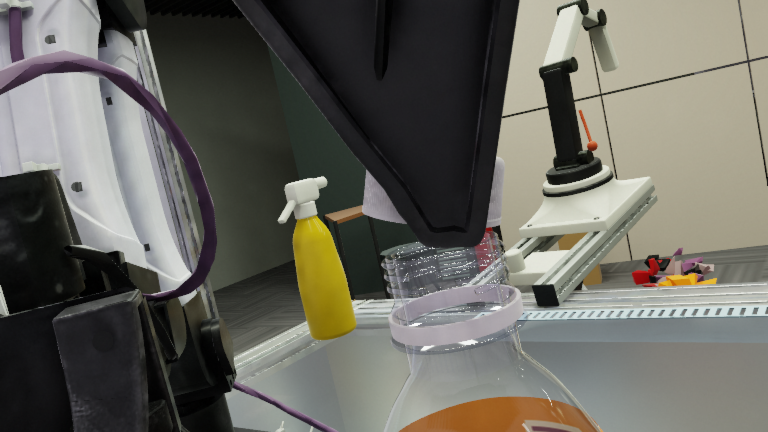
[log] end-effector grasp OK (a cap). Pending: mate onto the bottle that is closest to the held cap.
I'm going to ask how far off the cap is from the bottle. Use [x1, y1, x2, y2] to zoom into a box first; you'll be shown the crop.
[330, 110, 570, 350]
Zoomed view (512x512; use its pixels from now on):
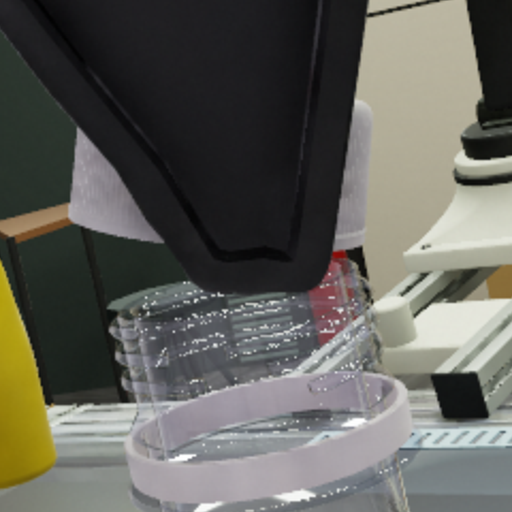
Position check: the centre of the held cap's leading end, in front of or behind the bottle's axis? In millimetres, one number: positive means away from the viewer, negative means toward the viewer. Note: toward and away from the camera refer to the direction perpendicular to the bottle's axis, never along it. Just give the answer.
0.1
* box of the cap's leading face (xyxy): [68, 206, 364, 252]
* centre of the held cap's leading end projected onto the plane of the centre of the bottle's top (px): (229, 289)
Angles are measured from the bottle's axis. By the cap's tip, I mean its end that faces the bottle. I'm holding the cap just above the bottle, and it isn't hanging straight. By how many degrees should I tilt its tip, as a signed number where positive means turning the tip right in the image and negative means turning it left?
17°
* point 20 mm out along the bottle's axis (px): (189, 98)
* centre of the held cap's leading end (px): (215, 227)
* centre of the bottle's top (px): (231, 289)
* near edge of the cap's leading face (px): (219, 249)
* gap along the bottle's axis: 6.6 mm
